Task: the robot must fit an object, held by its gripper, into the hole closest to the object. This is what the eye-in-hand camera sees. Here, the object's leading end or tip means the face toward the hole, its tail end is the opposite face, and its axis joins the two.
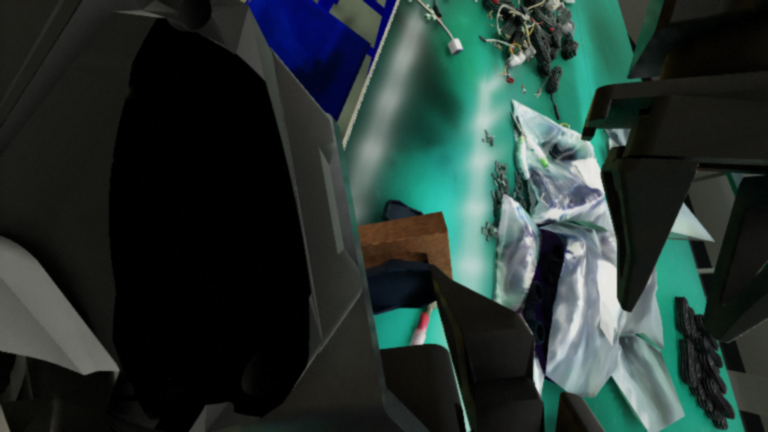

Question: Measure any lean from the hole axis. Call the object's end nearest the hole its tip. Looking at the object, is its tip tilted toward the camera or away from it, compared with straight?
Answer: away
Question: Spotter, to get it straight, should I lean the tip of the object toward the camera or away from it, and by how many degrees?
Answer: Toward the camera, 23°
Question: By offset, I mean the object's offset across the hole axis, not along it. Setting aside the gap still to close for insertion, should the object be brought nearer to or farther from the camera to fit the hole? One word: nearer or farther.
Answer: farther
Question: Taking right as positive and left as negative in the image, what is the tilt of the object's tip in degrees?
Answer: 3°
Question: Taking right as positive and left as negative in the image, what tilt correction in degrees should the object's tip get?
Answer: -3°
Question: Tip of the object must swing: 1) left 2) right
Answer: 1
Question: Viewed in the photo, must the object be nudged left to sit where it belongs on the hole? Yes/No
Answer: Yes
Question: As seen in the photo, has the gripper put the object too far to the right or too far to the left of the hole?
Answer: It has put it too far to the right.
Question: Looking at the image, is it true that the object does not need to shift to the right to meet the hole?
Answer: Yes
